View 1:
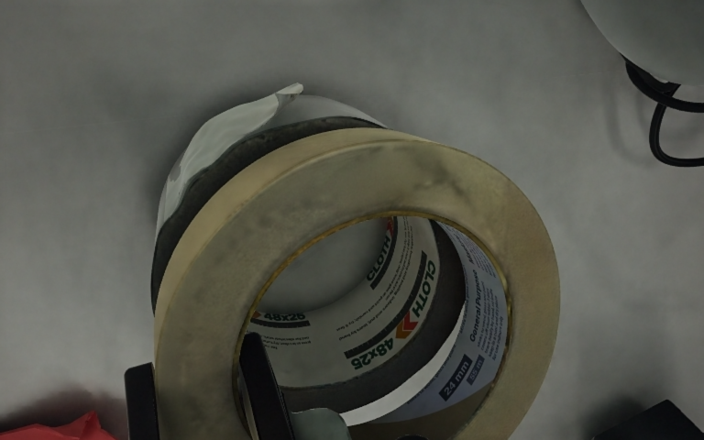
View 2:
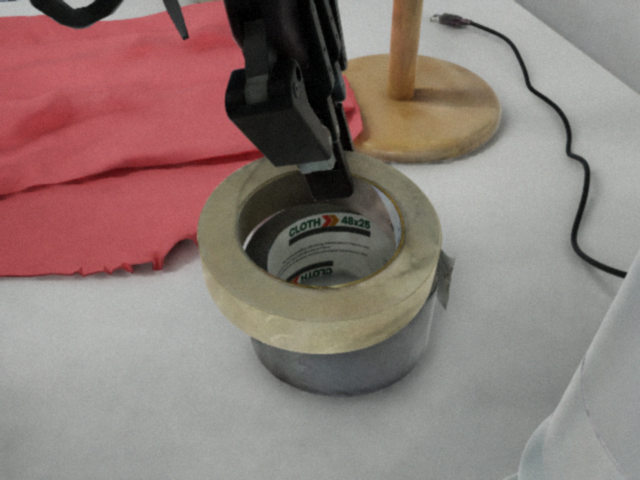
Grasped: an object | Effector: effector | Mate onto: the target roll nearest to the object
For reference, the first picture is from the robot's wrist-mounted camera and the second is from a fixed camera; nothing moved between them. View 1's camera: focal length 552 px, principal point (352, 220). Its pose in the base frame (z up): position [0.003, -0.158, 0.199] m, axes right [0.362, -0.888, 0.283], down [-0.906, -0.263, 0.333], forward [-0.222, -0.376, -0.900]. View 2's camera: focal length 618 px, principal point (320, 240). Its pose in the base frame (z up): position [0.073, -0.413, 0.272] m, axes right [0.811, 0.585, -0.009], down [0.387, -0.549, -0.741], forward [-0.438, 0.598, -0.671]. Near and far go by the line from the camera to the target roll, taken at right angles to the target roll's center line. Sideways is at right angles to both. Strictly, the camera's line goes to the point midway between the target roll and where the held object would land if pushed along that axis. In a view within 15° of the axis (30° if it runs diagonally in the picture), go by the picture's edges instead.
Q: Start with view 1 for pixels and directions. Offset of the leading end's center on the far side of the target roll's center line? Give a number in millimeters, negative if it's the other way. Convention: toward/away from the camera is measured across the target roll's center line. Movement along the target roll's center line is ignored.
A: 12

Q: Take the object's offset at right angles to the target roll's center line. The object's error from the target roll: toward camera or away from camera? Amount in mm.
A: Away from camera, 12 mm.

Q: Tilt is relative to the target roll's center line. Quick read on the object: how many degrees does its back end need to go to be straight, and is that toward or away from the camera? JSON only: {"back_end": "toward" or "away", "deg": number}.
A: {"back_end": "away", "deg": 1.6}

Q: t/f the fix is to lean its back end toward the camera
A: false

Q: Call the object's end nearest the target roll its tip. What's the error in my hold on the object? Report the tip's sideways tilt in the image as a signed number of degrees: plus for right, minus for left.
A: -5.0°

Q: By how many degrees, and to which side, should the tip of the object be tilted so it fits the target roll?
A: 5.0° to the right
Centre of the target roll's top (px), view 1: (326, 284)
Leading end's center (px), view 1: (353, 316)
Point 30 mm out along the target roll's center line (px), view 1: (354, 334)
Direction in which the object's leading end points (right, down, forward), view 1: [-0.35, -0.27, 0.90]
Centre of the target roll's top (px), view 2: (340, 258)
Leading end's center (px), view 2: (318, 257)
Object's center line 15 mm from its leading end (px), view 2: (319, 236)
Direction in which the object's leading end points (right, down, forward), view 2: [-0.04, 0.68, 0.73]
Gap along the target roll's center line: 6 mm
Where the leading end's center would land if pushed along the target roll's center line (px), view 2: (318, 264)
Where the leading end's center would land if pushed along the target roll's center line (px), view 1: (348, 308)
